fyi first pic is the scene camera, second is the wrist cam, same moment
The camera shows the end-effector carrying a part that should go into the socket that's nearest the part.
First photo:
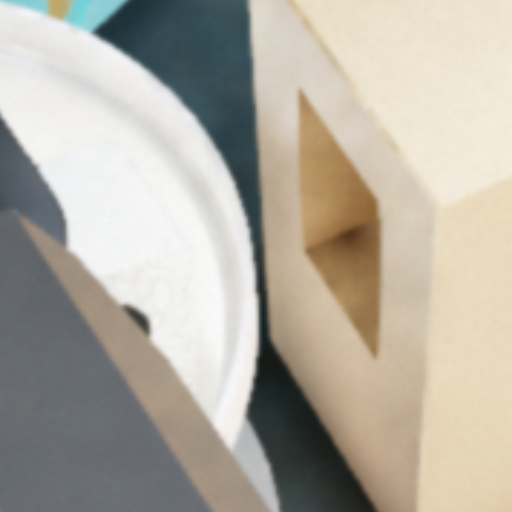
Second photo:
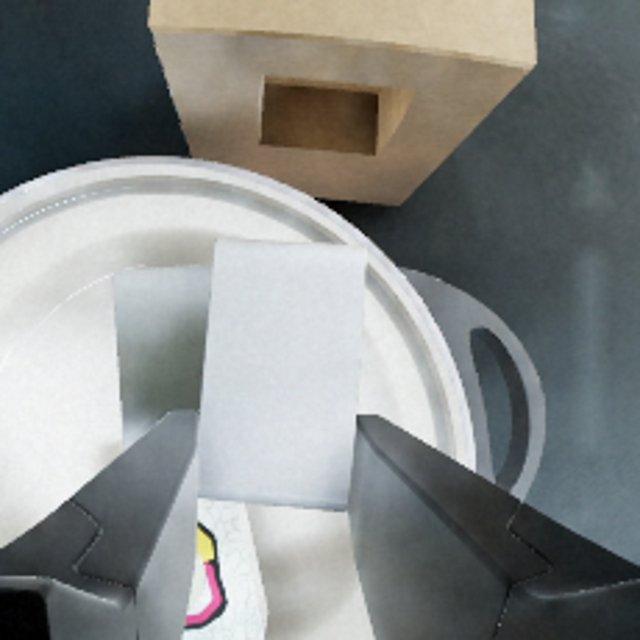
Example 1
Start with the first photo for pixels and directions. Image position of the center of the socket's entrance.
(339, 229)

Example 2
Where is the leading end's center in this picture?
(160, 283)

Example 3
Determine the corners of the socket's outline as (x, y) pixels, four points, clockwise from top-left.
(296, 82), (383, 207), (379, 365), (302, 247)

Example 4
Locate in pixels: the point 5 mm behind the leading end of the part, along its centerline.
(125, 296)

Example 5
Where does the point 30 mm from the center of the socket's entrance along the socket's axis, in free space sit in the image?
(138, 319)

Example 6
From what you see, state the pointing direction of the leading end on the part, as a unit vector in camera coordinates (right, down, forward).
[0.86, -0.33, 0.39]

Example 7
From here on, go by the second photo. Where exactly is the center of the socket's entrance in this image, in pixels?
(327, 120)

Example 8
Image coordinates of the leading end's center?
(295, 268)

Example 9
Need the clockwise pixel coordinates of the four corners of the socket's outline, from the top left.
(258, 75), (419, 91), (379, 156), (257, 145)

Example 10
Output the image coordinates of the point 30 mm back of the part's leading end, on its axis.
(280, 456)

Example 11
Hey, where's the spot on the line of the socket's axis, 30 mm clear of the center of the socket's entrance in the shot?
(317, 301)

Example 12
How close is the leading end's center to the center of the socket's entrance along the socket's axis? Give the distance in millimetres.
25.0 mm

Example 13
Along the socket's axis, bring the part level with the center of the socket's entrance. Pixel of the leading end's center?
(304, 119)

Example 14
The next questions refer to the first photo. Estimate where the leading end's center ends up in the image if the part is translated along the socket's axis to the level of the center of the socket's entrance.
(325, 210)

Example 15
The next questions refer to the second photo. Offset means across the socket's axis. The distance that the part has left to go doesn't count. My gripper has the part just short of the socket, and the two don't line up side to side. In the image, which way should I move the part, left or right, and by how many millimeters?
Right, 3.8 mm

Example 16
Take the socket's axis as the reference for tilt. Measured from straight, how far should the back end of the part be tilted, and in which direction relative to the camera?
6°, away from the camera

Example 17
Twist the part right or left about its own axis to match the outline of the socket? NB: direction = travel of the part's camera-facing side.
right
